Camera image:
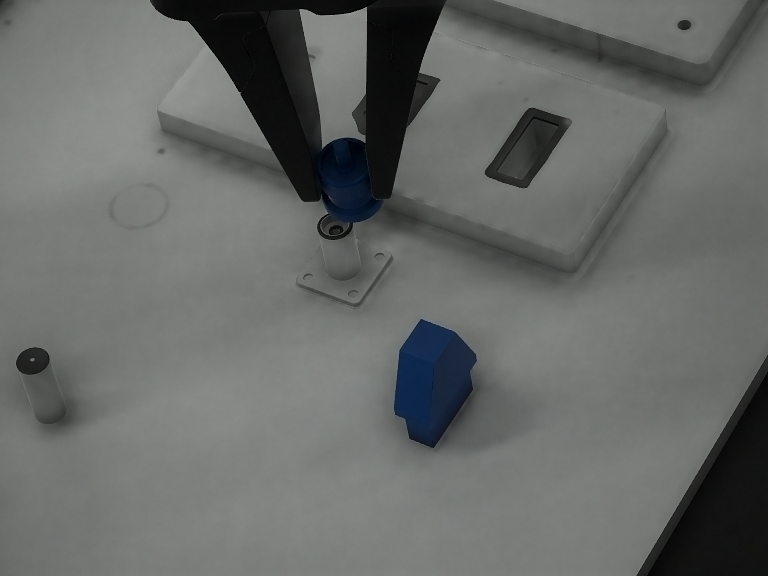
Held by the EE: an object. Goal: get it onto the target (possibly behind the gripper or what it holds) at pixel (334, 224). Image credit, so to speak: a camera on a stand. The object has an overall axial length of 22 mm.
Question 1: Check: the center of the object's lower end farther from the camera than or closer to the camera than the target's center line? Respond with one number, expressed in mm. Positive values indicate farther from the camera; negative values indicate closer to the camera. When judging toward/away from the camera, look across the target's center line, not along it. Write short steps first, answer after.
Lower end at (354, 196), target at (334, 224)
Gap along the axis ≈ 10.1 mm
Pushed straight on, it lands at (359, 225)
Its miss has a component of 6.1 px closer to the camera
Scale that way ≈ 3.23 px/mm
Offset = 6.1 / 3.23 = 1.9 mm
Final answer: -1.9

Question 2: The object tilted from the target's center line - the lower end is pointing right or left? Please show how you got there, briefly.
Lower end at (354, 196)
20 mm back along its center line: (340, 150)
If it were straight, that would be at (342, 138)
The difference has a component of 3.9 px left
At about 4.47 px/mm, that's 3.9 / 4.47 = 0.9 mm
Its tail end leans asin(0.9 / 20) = 3° that way, so its lower end points right
Final answer: right

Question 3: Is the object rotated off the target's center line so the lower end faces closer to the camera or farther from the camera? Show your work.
Lower end at (354, 196)
20 mm back along its center line: (340, 150)
If it were straight, that would be at (342, 138)
The difference has a component of 10.8 px closer to the camera
At about 3.28 px/mm, that's 10.8 / 3.28 = 3.3 mm
Its tail end leans asin(3.3 / 20) = 9° that way, so its lower end points farther from the camera
Final answer: farther

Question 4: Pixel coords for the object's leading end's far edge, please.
(348, 171)

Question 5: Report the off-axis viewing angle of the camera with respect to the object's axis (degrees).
32 degrees

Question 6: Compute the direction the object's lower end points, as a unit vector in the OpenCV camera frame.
[0.14, 0.49, 0.86]

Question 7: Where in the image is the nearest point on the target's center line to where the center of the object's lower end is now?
(328, 196)
